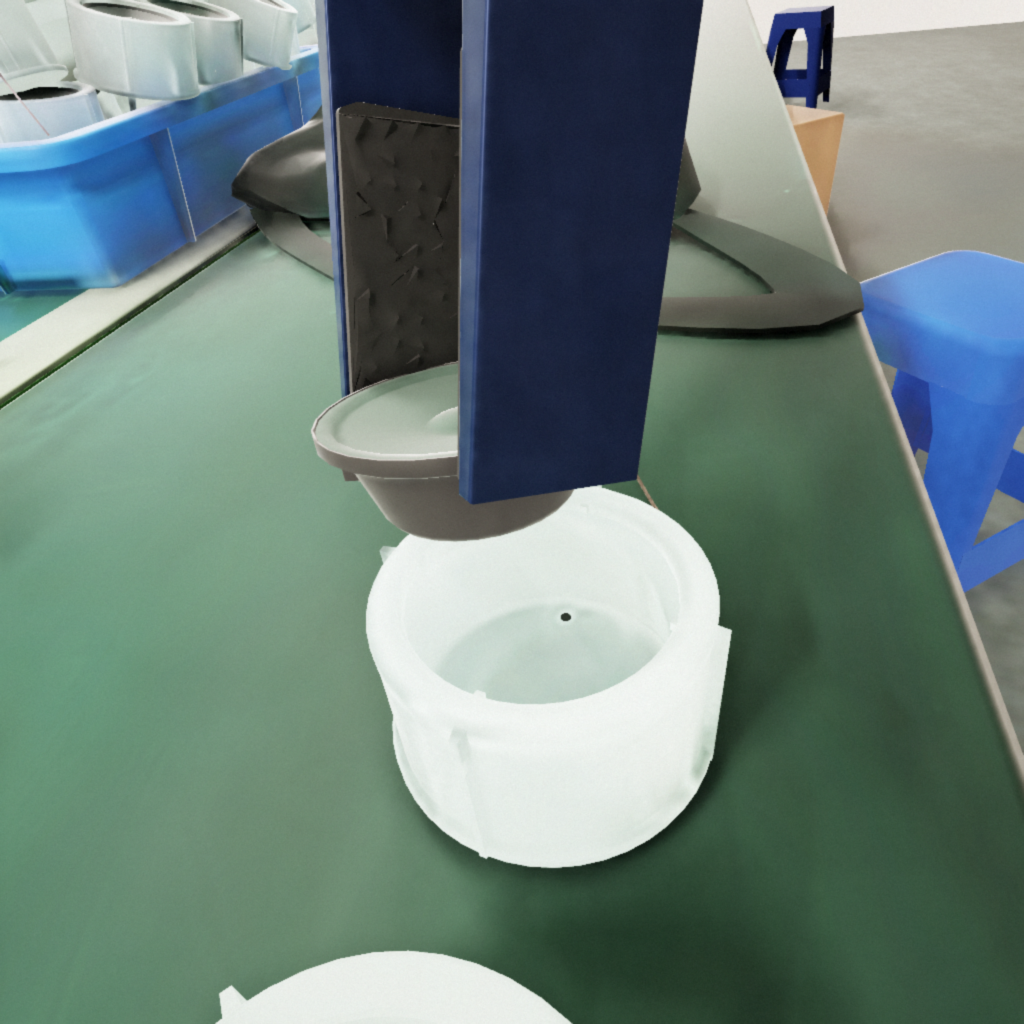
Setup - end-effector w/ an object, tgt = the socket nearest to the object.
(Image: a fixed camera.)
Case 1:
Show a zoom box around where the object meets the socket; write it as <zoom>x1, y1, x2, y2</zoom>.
<zoom>220, 240, 780, 800</zoom>
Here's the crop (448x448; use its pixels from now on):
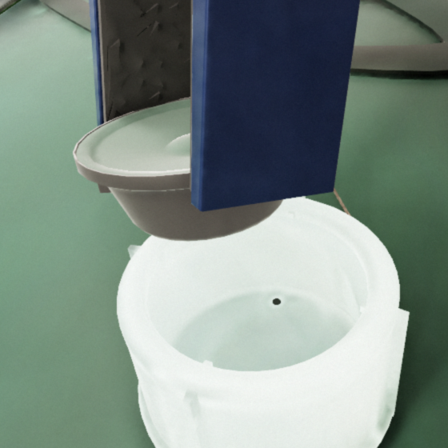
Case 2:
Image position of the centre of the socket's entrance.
[255, 276]
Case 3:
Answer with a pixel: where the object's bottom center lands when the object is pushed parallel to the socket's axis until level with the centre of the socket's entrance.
[216, 248]
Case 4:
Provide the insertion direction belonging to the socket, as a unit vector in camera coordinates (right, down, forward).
[0.10, 0.77, 0.63]
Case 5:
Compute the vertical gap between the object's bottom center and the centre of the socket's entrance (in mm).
12.0 mm
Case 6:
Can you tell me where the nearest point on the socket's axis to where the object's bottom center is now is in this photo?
[250, 236]
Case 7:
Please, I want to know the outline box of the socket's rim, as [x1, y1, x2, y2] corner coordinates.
[144, 207, 368, 369]
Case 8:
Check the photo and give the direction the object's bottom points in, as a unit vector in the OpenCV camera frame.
[0.14, 0.88, 0.45]
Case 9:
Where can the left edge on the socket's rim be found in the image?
[144, 291]
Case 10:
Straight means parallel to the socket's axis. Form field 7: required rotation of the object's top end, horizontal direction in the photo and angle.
Right, 1.5°
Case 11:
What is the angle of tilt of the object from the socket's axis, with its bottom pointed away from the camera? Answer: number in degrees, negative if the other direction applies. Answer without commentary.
-12.1
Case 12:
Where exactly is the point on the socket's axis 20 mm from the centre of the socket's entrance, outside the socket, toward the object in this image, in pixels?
[247, 206]
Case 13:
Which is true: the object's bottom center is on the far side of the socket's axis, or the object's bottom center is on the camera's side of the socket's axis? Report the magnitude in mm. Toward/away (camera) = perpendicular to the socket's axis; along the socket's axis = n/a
Far side, 11.2 mm
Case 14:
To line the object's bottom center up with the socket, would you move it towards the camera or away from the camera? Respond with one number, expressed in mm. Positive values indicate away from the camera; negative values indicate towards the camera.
-11.2
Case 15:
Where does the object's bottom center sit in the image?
[209, 209]
